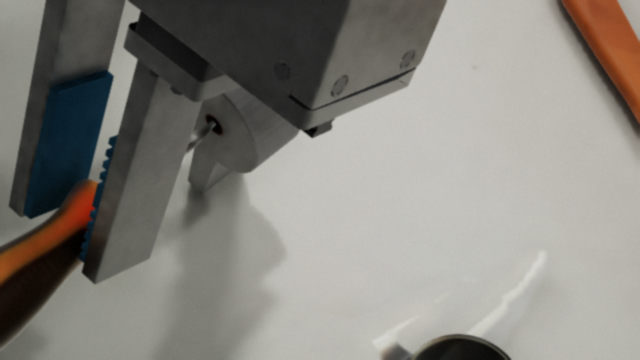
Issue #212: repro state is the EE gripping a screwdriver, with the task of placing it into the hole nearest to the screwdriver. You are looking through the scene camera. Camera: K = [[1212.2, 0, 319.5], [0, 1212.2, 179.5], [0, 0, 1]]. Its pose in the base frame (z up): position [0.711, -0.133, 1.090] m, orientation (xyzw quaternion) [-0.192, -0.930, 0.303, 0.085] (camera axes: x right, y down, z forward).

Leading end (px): (213, 123)
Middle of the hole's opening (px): (214, 124)
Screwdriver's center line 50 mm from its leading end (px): (94, 217)
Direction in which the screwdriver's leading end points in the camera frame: [0.67, -0.59, 0.45]
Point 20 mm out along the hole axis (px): (167, 159)
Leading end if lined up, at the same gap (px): (212, 125)
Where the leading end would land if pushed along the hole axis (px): (215, 122)
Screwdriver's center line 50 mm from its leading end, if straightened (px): (92, 214)
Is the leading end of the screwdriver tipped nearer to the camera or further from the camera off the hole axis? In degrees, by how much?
0°
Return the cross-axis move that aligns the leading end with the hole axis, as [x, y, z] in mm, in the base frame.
[0.2, -0.4, -1.7]
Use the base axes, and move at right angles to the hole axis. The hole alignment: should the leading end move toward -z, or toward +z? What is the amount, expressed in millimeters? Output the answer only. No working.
-z, 1.7 mm
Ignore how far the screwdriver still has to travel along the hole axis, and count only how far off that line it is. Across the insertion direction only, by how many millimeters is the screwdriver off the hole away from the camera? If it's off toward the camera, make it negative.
-1.7 mm
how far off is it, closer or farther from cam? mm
closer, 1.7 mm
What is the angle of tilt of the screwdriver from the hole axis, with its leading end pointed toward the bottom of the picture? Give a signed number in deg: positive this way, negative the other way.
-1
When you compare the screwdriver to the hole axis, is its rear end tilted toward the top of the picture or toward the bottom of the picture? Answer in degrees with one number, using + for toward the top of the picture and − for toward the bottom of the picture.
-1
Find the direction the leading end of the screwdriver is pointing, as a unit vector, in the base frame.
[-0.92, -0.40, 0.02]
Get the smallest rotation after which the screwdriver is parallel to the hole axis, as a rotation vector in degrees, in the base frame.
[0, -1, -1]
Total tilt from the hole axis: 2°
